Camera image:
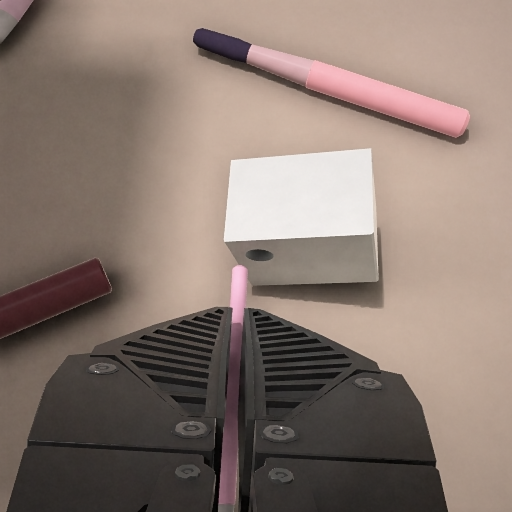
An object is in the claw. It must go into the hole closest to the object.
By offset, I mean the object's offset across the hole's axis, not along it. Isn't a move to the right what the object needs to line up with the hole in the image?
Yes

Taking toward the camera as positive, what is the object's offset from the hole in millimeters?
2.4 mm
